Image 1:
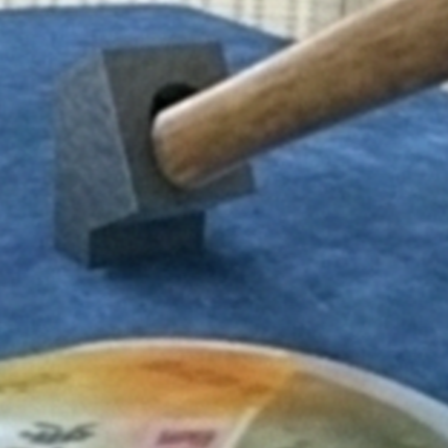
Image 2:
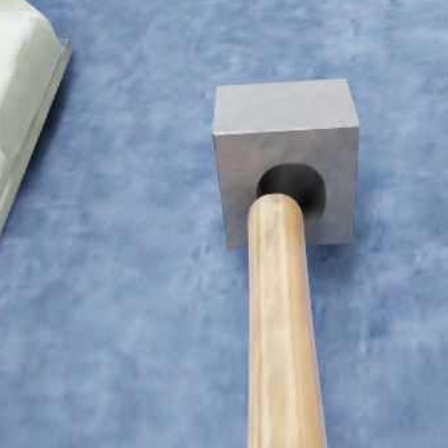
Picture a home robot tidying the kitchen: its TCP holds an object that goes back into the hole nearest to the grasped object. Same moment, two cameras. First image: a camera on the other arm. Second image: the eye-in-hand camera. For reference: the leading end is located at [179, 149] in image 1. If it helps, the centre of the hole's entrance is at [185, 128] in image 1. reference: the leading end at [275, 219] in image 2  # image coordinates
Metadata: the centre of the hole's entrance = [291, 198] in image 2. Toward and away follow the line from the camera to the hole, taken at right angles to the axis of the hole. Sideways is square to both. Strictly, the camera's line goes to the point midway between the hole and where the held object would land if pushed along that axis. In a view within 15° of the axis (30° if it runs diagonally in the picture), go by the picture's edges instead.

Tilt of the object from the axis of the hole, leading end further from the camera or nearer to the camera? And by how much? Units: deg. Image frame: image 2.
1° further
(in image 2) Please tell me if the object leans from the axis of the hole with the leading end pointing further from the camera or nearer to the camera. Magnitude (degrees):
1° further
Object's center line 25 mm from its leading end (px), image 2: [278, 268]
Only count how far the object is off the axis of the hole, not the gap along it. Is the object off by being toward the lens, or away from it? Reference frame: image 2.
Away from the lens, 7.1 mm.
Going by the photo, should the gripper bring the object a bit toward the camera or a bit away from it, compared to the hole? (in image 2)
A bit toward the camera, 7.1 mm.
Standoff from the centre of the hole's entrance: 2.9 mm
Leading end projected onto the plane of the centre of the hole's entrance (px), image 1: [174, 152]
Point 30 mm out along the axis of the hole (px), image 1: [236, 104]
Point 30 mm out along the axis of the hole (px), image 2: [297, 257]
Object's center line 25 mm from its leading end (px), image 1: [221, 129]
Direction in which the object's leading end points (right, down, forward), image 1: [-0.51, 0.07, 0.86]
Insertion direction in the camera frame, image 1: [-0.51, 0.06, 0.86]
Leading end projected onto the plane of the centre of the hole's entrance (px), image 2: [275, 214]
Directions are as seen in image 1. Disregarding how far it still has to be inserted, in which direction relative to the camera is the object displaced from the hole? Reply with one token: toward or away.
toward
